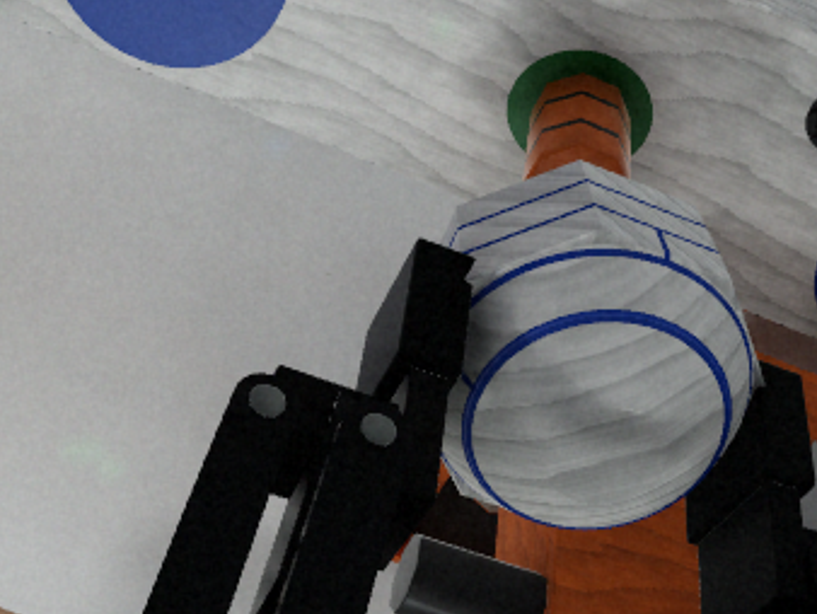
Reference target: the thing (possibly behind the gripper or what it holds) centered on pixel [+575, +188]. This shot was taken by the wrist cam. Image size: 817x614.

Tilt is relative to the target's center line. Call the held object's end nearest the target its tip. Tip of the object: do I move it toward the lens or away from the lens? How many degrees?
Toward the lens, 12°
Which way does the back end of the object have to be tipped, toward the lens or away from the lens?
Away from the lens
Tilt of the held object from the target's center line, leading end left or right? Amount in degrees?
8° left
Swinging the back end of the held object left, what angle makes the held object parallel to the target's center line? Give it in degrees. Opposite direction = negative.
8
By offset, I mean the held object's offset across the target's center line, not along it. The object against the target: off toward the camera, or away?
toward the camera
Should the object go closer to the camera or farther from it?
Farther
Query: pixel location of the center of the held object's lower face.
x=571, y=308
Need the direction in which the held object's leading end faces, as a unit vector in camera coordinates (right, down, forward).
[-0.12, -0.44, 0.89]
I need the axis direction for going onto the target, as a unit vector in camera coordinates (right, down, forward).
[0.03, -0.61, 0.79]
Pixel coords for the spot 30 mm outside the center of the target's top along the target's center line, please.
x=567, y=326
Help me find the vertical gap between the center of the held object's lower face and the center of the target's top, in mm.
29.9
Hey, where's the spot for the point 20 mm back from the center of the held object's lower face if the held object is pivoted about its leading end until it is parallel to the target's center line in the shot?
x=564, y=425
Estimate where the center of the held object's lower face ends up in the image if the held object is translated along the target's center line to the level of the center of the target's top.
x=578, y=172
